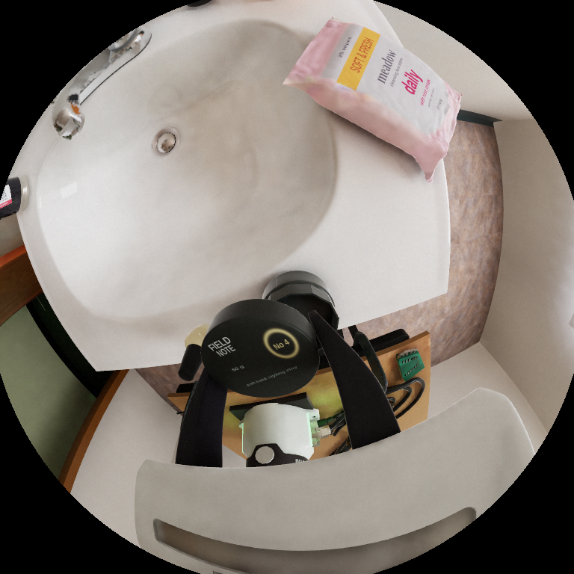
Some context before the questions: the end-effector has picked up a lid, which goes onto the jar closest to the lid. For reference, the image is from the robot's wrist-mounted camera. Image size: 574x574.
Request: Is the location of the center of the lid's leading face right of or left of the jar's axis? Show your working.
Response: Leading end at (261, 344), jar at (299, 328)
Gap along the axis ≈ 29.9 mm
Pushed straight on, it lands at (264, 319)
Its miss has a component of 35.6 px left
Scale that way ≈ 1.25 px/mm
Offset = 35.6 / 1.25 = 28.5 mm
So: left

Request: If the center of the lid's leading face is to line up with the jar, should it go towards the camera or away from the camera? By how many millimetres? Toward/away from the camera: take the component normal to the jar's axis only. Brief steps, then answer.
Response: Leading end at (261, 344), jar at (299, 328)
Gap along the axis ≈ 29.9 mm
Pushed straight on, it lands at (264, 319)
Its miss has a component of 9.5 px towards the camera
Scale that way ≈ 0.99 px/mm
Offset = 9.5 / 0.99 = 9.6 mm
So: 9.6 mm away
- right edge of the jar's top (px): (338, 326)
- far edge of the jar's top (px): (298, 356)
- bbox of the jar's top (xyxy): [259, 293, 338, 355]
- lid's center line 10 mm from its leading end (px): (260, 355)
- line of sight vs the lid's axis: 43 degrees
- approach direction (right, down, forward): [-0.03, -0.45, 0.89]
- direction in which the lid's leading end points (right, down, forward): [-0.03, -0.45, 0.89]
